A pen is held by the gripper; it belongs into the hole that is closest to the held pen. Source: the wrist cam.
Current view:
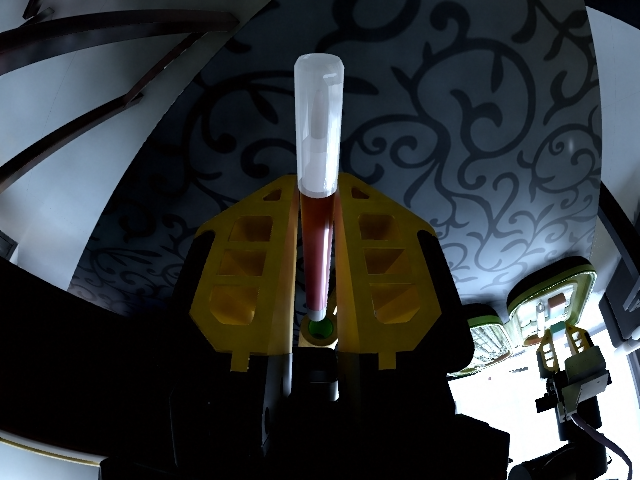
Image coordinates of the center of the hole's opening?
[320, 327]
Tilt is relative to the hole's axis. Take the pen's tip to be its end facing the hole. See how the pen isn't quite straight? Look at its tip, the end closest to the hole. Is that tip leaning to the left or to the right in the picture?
Right
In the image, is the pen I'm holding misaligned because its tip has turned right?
Yes
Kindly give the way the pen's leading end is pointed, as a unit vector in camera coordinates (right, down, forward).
[-0.01, 0.62, 0.78]
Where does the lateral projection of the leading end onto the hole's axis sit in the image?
[324, 313]
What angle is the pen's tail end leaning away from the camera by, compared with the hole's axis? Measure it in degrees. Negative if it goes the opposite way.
-1
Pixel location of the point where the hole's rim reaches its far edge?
[323, 317]
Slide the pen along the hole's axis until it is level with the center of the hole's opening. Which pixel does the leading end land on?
[313, 327]
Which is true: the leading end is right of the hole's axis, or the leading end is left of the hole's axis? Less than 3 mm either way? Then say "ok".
left
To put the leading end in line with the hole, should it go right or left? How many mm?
5 mm right
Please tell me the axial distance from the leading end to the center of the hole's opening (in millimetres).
22
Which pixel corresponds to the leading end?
[316, 313]
